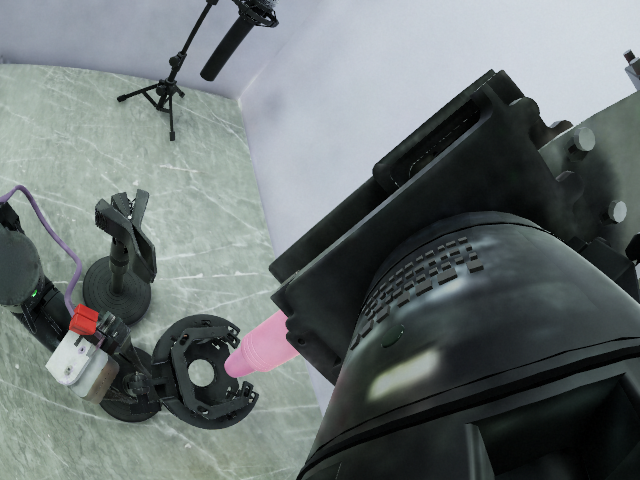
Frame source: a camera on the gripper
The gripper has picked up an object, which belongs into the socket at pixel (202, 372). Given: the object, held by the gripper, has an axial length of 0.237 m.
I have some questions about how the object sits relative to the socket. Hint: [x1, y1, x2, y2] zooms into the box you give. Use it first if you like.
[160, 290, 310, 440]
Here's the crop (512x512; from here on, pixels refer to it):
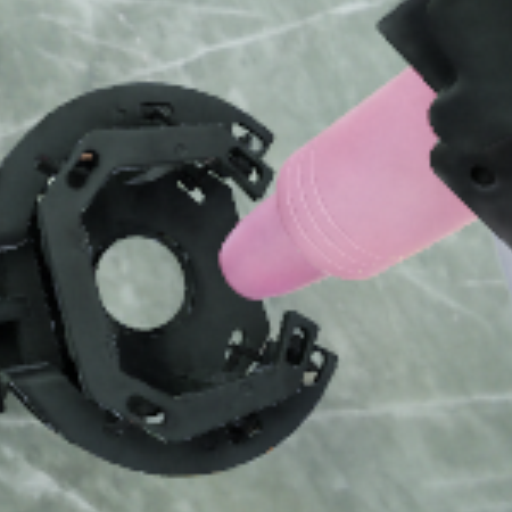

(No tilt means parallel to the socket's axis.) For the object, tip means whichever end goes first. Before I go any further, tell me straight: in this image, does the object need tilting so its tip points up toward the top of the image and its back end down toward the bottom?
Yes

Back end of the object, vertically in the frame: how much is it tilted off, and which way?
14°, up

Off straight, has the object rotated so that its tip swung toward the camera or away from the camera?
Toward the camera

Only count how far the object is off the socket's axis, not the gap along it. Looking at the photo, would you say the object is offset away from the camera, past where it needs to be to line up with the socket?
Yes

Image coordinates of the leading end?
[246, 268]

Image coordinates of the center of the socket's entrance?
[143, 282]

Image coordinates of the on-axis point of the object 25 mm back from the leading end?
[306, 231]

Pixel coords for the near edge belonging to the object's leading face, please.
[218, 270]

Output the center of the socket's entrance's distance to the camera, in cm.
29.5 cm

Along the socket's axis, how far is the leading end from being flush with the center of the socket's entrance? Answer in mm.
Unclear at this size: about 31 to 61 mm. A closer look would settle it.

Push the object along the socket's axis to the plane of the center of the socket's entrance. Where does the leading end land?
[171, 278]
